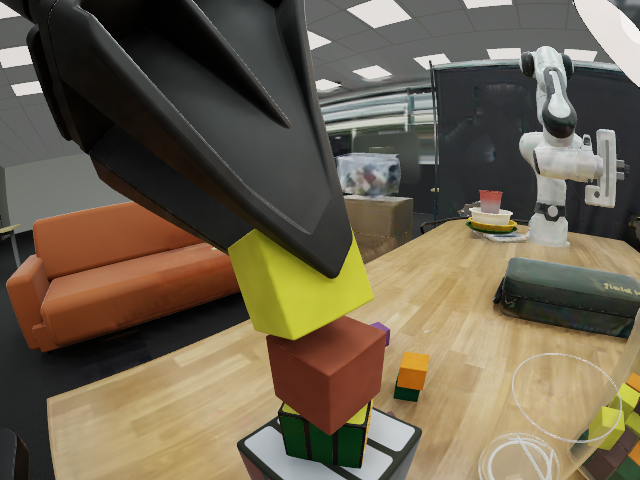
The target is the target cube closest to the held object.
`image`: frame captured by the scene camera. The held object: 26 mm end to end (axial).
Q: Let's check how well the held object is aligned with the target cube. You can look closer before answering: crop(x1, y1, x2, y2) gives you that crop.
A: crop(220, 220, 450, 450)
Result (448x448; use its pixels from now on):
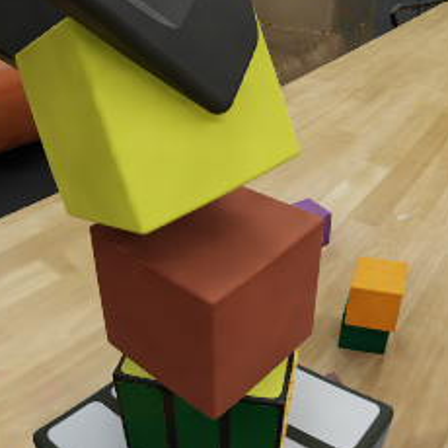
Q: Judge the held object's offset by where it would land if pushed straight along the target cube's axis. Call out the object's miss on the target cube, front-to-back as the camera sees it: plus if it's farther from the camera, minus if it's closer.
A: -1.9 mm
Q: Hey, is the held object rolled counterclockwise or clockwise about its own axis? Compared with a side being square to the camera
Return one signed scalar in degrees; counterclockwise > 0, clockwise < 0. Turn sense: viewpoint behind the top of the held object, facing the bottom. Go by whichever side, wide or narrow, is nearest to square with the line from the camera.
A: 28
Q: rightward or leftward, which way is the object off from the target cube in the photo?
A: leftward
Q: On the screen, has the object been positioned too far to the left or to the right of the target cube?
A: It has been positioned too far to the left.
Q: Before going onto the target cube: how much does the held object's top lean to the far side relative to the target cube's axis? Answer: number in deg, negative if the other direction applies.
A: 16
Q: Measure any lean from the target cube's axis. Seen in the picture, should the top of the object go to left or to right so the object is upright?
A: right
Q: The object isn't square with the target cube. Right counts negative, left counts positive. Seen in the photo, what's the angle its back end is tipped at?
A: 16°
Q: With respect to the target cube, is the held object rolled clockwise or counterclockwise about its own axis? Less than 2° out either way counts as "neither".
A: Clockwise
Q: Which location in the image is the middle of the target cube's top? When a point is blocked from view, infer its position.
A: [207, 223]
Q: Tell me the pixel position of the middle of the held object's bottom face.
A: [178, 189]
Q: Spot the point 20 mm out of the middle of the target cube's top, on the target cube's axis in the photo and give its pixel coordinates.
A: [203, 98]
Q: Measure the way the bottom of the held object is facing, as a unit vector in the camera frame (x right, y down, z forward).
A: [0.31, 0.95, -0.03]
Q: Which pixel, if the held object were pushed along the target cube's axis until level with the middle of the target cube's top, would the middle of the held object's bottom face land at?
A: [180, 231]
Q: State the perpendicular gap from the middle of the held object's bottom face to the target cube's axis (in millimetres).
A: 4.4
